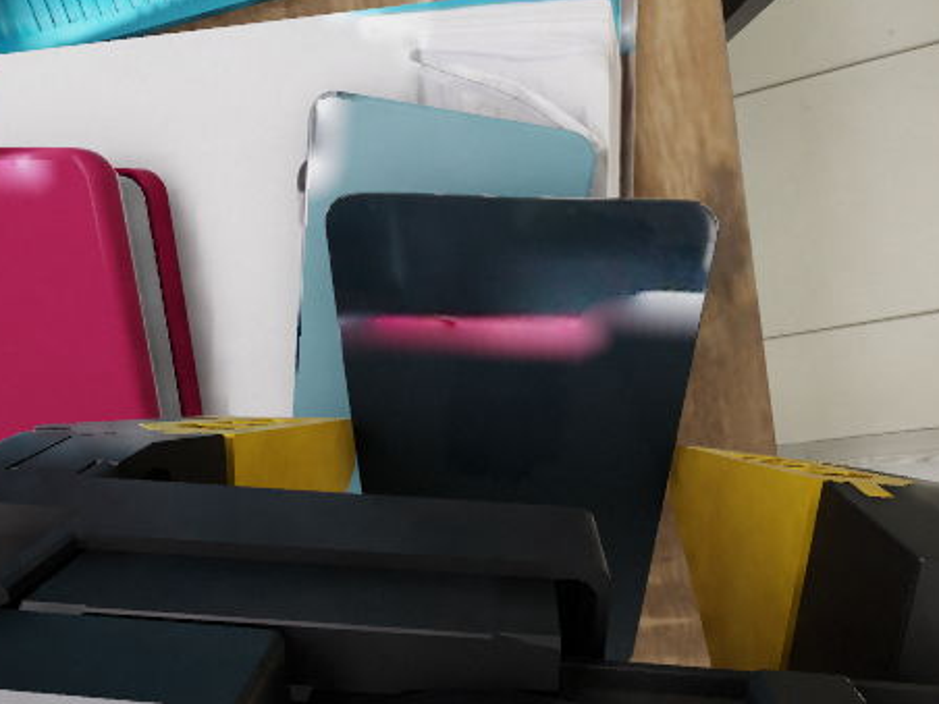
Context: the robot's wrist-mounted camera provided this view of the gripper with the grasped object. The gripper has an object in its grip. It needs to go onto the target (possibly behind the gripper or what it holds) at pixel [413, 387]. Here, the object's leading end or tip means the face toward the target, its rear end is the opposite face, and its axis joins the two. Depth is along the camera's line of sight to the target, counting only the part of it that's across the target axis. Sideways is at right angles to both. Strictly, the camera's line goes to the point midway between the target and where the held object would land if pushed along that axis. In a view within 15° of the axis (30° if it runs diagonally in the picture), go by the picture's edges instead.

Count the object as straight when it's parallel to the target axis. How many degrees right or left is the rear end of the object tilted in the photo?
9° right.
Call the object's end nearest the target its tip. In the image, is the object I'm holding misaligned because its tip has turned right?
No
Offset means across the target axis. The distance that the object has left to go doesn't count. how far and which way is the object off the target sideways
36 mm right
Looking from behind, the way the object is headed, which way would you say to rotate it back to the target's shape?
Clockwise.
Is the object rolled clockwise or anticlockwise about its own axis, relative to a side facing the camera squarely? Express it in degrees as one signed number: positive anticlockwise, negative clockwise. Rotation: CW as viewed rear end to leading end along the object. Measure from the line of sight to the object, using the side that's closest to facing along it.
1
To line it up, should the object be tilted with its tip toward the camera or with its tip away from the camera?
Tilt it 6° with its tip away from the camera.
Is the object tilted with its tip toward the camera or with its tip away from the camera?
It's tilted 6° with its tip toward the camera.
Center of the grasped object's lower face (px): [510, 478]
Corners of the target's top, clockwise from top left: [306, 84], [603, 134], [496, 624], [281, 563]
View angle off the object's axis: 44°
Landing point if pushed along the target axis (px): [518, 446]
